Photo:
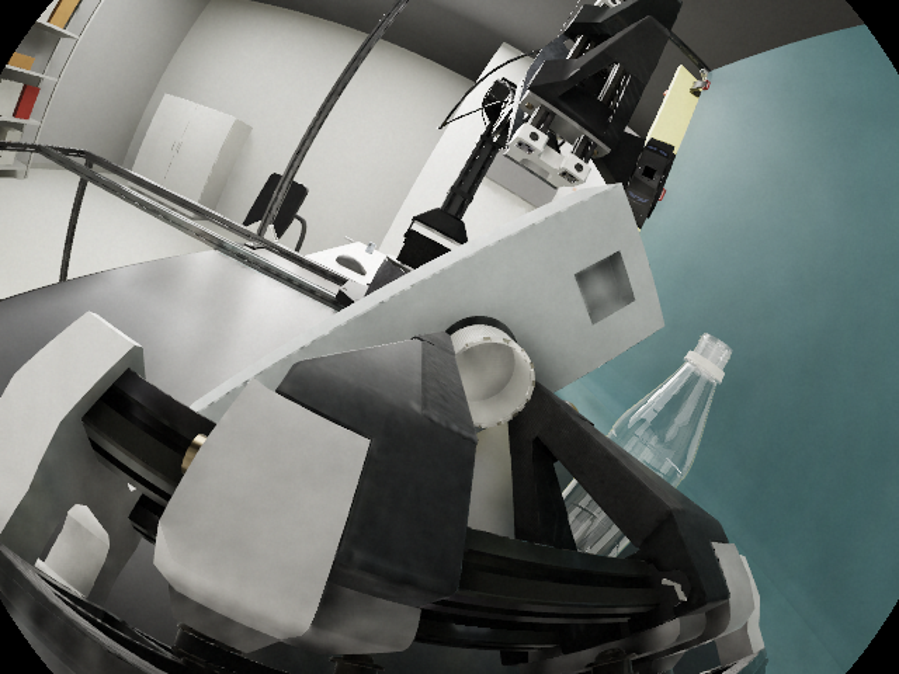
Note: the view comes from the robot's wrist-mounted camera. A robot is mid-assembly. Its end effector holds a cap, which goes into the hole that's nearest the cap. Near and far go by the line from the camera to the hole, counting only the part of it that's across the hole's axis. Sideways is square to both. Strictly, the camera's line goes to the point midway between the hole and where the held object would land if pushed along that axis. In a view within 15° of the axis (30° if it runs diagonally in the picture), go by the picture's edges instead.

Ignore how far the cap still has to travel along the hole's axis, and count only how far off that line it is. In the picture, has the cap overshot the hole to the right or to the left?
It has overshot to the left.

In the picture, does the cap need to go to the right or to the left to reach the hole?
It needs to go to the right.

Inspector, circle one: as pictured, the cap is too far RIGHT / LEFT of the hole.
Left

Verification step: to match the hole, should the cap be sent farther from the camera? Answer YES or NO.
NO

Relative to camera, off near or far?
Far
